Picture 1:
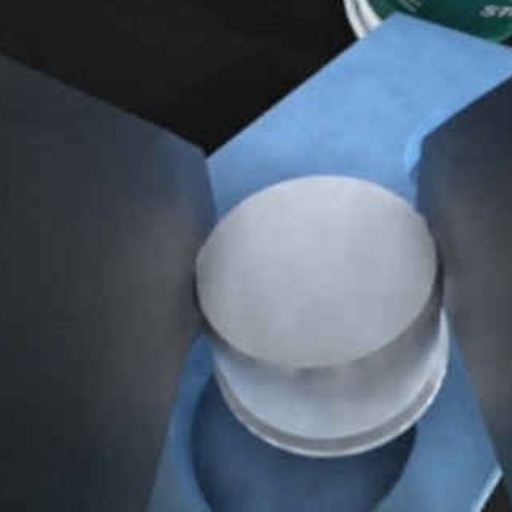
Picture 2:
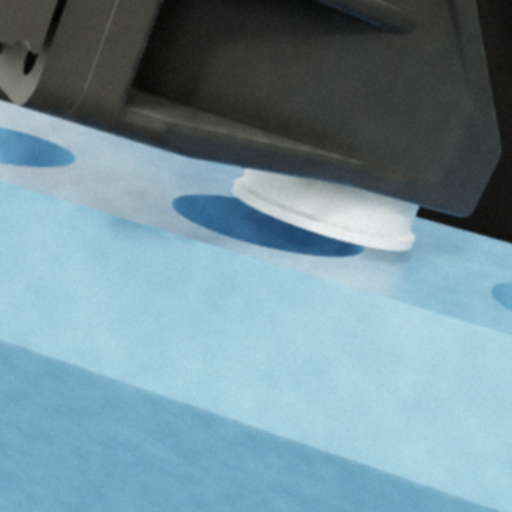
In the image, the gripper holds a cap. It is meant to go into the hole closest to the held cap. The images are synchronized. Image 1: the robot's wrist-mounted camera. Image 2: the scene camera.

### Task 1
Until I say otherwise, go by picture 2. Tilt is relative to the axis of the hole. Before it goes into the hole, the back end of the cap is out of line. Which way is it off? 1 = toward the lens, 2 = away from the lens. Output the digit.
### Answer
2

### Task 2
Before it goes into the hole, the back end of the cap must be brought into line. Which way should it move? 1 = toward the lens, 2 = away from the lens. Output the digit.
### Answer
1

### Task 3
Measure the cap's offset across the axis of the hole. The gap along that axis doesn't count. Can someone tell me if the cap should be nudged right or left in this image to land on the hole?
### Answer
It should be nudged left.

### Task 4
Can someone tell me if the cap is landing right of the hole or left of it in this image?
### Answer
It's landing right of it.

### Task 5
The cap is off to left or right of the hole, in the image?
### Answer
Right

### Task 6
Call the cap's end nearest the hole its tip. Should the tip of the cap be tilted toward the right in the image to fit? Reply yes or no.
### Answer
yes

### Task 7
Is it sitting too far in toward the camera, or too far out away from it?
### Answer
Too far in toward the camera

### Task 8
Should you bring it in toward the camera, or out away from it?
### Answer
Out away from it
